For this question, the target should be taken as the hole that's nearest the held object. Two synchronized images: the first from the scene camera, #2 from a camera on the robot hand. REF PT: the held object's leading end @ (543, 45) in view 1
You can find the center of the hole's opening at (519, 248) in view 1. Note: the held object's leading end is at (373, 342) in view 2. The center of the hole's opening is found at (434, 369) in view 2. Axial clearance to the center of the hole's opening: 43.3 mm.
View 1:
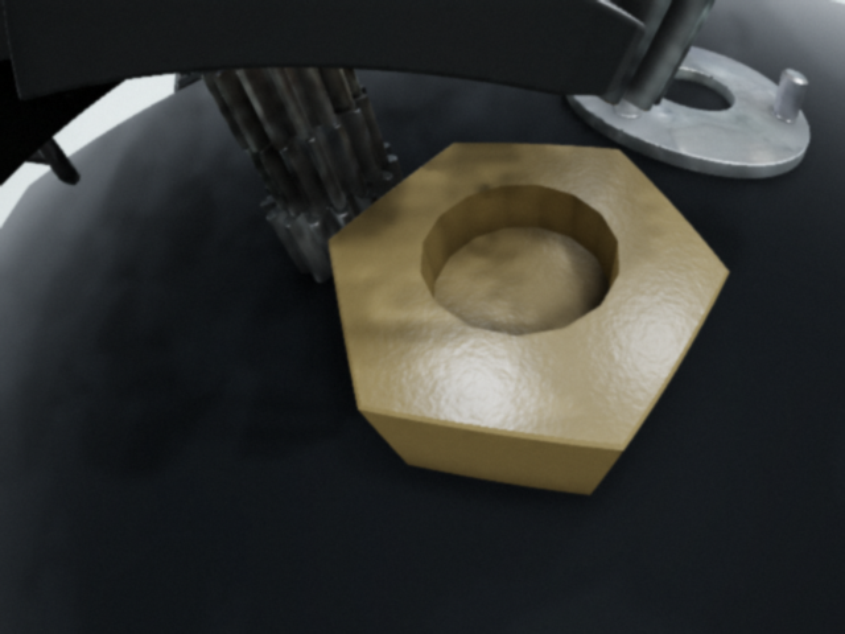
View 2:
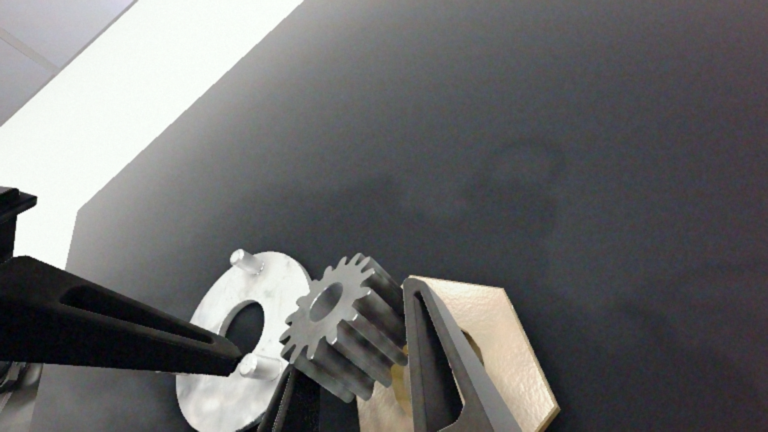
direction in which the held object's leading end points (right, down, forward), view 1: [-0.23, 0.59, 0.77]
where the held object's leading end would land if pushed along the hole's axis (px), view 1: (549, 227)
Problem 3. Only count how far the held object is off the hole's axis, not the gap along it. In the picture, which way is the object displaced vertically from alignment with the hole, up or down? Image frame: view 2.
Up
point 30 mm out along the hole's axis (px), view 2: (409, 359)
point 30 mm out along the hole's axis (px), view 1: (510, 131)
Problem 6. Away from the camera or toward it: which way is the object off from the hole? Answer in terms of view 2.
away
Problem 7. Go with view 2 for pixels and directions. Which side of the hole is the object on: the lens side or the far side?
the far side
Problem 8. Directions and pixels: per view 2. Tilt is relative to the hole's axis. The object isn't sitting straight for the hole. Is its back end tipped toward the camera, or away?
Away
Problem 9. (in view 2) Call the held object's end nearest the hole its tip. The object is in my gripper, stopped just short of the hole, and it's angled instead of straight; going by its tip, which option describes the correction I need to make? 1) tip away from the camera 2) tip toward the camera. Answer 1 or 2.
1
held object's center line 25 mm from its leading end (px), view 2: (326, 302)
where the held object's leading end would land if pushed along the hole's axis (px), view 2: (417, 360)
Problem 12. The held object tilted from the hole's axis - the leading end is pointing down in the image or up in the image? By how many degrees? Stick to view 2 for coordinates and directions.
down, 14°
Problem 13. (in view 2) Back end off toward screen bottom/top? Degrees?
Toward screen top, 14°
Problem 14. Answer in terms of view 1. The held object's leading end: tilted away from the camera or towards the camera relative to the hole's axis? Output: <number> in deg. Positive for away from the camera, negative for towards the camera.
-7
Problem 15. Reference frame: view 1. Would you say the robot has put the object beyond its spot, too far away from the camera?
Yes
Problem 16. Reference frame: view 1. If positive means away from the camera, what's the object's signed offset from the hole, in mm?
+6.4 mm
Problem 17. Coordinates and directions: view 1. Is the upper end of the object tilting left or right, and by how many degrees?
Right, 25 degrees
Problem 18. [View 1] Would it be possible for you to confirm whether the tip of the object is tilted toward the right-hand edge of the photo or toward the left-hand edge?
It is tilted toward the left-hand edge.
